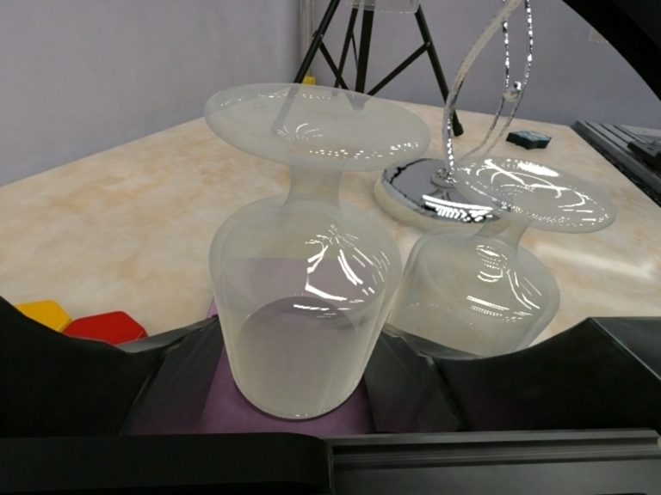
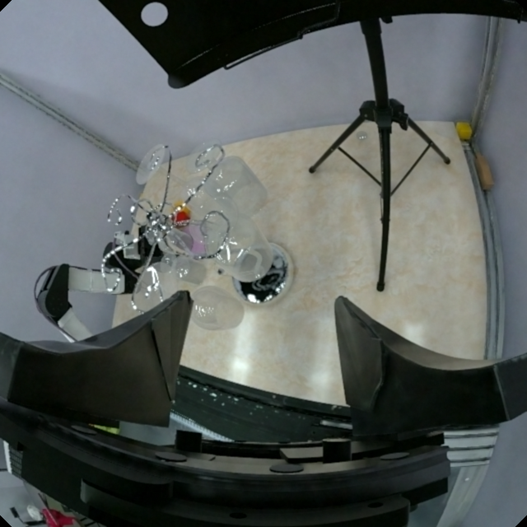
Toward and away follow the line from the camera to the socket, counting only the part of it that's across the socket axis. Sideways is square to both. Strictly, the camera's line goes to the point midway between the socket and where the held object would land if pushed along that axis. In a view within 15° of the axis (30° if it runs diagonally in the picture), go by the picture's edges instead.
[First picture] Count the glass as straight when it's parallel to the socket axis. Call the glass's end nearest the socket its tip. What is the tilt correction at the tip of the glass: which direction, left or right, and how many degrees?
Right, 3°
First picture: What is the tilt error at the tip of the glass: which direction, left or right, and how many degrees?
Left, 3°
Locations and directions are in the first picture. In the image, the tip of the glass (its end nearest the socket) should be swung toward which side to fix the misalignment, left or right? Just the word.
right
